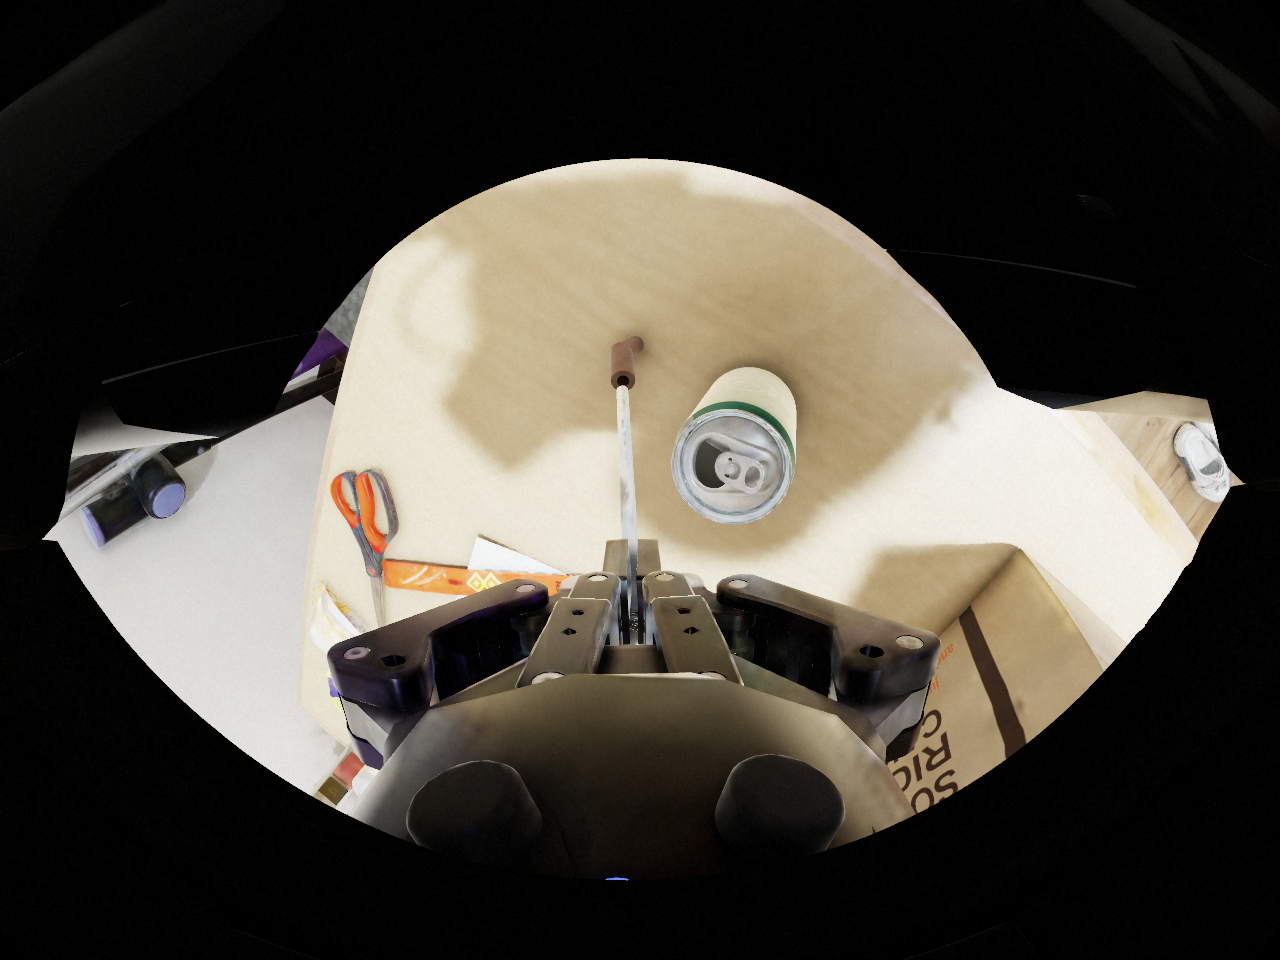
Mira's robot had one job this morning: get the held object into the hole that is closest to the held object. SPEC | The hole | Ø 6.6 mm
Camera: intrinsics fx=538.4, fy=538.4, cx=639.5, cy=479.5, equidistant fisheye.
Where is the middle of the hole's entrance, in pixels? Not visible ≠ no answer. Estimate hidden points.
(623, 381)

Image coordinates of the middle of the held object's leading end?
(622, 390)

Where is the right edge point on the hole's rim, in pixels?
(629, 380)

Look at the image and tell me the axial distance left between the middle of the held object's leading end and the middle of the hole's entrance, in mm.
13.6

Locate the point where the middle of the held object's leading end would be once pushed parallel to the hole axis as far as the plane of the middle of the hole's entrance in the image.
(621, 377)

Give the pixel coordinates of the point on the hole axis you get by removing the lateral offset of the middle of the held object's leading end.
(623, 393)

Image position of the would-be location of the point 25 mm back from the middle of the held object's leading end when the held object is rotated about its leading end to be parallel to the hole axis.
(623, 417)

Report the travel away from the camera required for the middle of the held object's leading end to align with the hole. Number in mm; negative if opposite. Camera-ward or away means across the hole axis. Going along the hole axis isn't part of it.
2.1

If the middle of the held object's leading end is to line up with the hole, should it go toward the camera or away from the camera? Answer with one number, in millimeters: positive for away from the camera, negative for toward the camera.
2.1

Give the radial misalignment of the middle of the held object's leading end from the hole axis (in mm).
2.2
